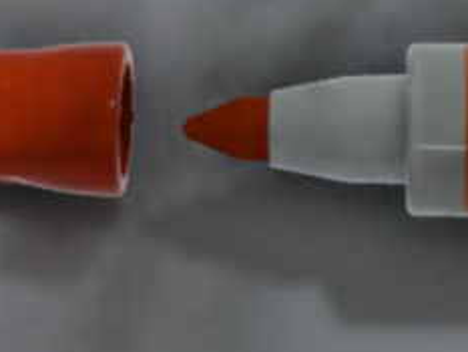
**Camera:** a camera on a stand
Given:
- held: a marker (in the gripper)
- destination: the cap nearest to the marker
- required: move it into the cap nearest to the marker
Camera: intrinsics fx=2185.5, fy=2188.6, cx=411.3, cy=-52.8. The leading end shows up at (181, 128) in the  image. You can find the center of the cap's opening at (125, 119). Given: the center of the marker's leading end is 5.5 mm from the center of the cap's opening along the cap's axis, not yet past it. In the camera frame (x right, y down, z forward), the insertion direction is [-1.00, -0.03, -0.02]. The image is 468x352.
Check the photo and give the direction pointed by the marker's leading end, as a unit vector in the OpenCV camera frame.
[-1.00, 0.00, 0.00]
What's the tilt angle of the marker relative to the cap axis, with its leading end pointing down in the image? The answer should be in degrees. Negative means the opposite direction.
1.4
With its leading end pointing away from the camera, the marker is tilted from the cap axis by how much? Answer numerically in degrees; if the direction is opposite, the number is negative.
1.3
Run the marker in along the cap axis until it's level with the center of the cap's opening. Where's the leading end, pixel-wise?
(123, 126)
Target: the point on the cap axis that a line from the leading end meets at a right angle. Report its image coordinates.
(182, 121)
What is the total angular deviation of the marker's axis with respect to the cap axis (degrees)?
1.9
